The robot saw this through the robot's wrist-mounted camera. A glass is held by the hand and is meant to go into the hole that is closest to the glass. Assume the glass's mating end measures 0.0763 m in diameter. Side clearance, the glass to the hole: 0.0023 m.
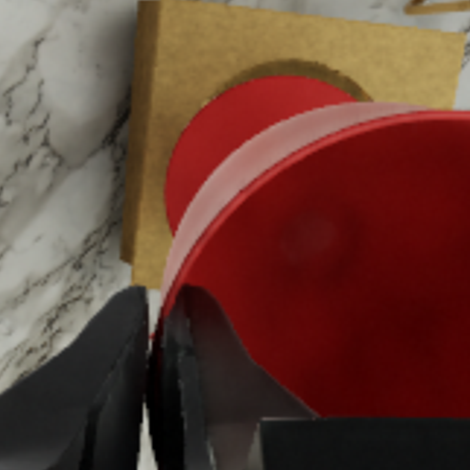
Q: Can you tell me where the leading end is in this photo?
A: [281, 193]
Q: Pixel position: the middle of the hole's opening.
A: [288, 166]
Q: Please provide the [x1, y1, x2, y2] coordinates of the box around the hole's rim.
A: [183, 59, 392, 267]
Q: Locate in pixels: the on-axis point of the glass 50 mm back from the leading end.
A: [306, 226]
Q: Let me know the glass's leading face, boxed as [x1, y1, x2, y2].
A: [164, 75, 397, 304]
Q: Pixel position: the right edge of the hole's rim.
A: [392, 166]
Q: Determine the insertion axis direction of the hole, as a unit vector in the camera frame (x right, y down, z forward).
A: [-0.03, -0.23, 0.97]
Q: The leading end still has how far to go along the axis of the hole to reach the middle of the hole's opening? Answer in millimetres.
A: Unclear from nearly end-on: about 37 to 73 mm. A side view would help.
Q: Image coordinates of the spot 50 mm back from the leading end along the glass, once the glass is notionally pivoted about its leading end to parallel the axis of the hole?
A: [304, 226]
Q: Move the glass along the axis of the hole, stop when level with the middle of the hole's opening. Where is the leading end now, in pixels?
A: [263, 168]
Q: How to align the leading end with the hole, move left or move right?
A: right
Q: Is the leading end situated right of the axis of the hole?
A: no
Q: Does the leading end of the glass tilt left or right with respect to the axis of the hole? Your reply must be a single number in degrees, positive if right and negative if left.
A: 0
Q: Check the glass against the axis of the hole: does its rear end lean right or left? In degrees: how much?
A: 0°
